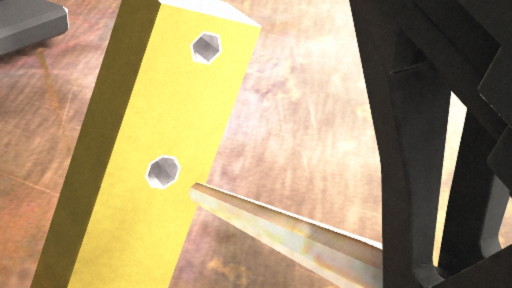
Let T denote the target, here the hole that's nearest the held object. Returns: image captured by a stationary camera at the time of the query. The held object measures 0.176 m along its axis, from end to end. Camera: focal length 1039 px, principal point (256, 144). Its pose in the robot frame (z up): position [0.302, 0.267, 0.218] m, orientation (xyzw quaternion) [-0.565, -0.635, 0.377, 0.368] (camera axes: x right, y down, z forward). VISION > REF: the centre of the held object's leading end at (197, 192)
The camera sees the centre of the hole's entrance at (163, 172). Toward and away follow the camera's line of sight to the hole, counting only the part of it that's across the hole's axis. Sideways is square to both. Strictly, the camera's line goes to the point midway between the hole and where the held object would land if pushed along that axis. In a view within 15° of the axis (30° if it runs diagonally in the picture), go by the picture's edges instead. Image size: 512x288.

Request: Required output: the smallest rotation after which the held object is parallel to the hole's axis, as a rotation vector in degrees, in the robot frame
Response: [-6, 9, -7]
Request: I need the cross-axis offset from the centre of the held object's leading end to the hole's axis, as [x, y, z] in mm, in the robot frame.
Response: [1.7, -2.5, -1.4]
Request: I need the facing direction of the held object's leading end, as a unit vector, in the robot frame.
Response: [-0.75, -0.64, -0.19]
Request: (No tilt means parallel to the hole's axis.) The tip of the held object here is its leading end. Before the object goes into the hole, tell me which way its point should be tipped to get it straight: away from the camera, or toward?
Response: Toward
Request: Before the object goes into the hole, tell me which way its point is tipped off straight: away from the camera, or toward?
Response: Away
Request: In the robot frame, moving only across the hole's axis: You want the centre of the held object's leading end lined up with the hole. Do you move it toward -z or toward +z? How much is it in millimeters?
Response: -z, 1 mm
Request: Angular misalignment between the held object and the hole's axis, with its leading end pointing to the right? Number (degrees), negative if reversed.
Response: -13
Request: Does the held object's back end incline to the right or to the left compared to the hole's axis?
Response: right
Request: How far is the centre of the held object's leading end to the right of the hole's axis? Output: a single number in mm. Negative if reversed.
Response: 3
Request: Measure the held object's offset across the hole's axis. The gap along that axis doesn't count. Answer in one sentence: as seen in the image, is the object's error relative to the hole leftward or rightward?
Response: Its error is rightward.
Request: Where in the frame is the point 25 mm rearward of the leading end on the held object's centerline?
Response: (248, 215)
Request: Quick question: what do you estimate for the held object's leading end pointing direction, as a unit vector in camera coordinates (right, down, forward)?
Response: [-0.58, -0.20, 0.79]
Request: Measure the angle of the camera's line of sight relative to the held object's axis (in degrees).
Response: 36°
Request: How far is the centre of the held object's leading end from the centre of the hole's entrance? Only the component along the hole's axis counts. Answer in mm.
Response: 17 mm
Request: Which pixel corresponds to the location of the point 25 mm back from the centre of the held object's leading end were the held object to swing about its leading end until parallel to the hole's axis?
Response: (238, 235)
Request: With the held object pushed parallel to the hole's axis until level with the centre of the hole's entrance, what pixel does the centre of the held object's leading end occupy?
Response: (172, 165)
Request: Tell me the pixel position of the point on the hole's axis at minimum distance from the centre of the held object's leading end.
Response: (187, 198)
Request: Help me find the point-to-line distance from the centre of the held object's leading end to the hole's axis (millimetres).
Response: 3 mm
